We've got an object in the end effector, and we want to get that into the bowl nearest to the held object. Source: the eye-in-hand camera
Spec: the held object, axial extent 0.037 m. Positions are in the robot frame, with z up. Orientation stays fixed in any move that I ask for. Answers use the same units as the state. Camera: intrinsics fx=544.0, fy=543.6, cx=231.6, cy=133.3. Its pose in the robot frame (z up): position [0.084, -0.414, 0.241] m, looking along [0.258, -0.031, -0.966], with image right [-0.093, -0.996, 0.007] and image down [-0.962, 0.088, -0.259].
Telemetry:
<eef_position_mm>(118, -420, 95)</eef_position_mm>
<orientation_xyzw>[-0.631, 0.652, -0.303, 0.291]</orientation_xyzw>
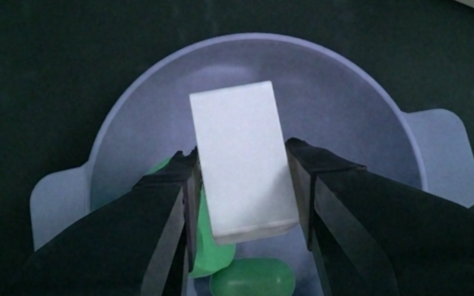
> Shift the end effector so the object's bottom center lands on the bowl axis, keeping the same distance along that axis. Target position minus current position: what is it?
(0, -6, 0)
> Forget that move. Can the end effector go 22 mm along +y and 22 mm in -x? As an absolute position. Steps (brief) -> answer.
Now at (118, -420, 95)
Move by (-22, 22, 0)
x: 118 - 22 = 96
y: -420 + 22 = -398
z: 95 + 0 = 95
Answer: (96, -398, 95)
